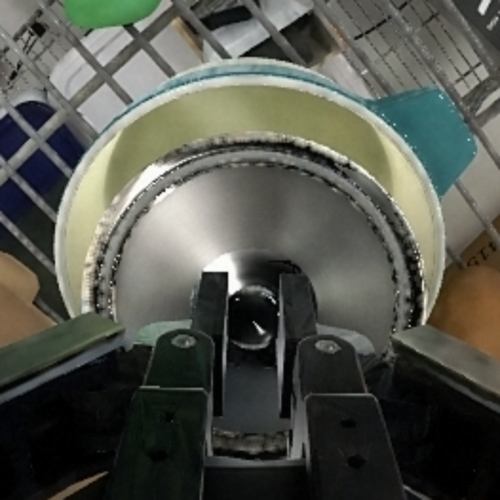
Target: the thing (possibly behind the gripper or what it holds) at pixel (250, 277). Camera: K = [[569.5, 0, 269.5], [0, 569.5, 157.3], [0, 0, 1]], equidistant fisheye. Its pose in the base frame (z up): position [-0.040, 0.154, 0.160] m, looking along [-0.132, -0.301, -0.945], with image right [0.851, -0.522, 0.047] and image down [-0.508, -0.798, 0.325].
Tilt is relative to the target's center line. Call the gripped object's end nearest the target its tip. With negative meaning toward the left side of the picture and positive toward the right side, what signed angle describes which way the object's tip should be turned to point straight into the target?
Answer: -2°
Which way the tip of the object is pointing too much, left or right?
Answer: It points too much to the right.
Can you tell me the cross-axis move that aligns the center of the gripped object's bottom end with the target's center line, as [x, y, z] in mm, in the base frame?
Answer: [-0.5, 0.5, 0.0]
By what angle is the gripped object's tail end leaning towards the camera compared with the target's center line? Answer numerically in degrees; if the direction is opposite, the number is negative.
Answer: 19
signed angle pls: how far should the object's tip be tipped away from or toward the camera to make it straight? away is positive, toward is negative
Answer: -19°
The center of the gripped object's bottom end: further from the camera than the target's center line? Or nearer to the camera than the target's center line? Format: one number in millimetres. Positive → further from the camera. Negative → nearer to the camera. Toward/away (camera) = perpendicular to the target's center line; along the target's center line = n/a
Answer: 0.1
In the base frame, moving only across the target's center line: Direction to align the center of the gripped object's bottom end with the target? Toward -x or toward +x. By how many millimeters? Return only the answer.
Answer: 0.5 mm -x
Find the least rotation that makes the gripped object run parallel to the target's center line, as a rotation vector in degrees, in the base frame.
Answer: [17, -8, 0]
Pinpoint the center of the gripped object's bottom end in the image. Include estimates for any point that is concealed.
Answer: (253, 306)
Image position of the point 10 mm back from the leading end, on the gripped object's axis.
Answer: (253, 316)
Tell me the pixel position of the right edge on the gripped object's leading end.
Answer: (402, 299)
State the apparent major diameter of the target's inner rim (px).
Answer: 378
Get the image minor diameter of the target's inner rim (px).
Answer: 329
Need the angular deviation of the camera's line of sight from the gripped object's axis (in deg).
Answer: 15
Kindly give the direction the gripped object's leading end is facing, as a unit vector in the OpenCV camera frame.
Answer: [-0.01, 0.00, 1.00]
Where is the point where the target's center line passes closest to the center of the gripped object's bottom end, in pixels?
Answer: (251, 306)
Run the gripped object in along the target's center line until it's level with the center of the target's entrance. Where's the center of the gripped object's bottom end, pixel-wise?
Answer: (252, 277)
